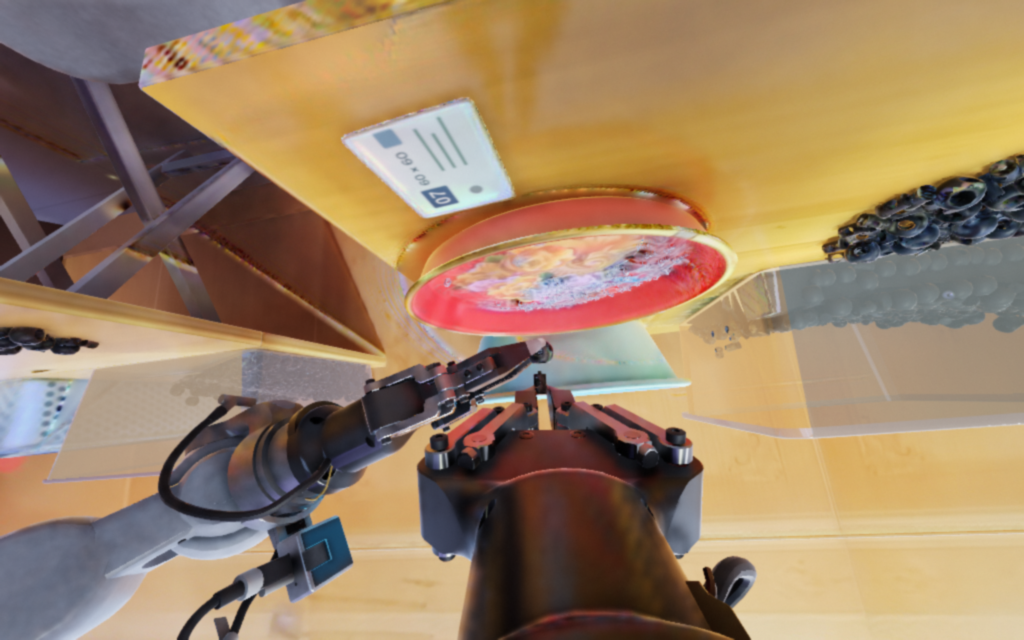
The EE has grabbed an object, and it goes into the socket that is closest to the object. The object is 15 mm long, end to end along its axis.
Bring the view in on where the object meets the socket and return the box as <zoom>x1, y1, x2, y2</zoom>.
<zoom>500, 330, 600, 430</zoom>
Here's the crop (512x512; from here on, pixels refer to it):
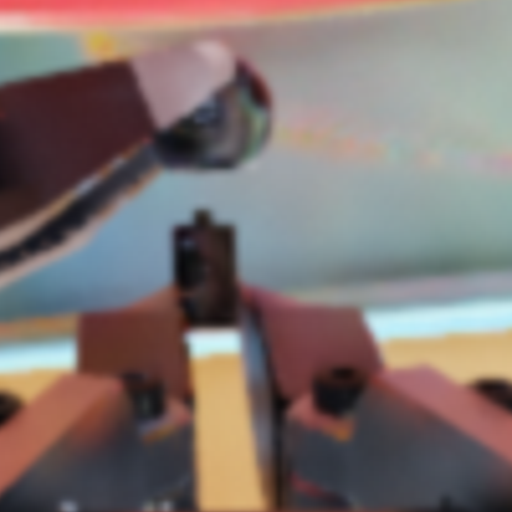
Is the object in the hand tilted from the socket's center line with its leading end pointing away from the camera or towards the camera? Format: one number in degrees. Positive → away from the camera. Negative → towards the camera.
3
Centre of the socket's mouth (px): (212, 167)
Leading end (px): (202, 211)
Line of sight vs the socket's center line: 84°
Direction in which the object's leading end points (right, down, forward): [-0.03, -0.96, 0.28]
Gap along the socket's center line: 6.2 mm
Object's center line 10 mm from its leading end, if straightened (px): (210, 289)
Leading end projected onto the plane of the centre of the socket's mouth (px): (197, 163)
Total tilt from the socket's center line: 4°
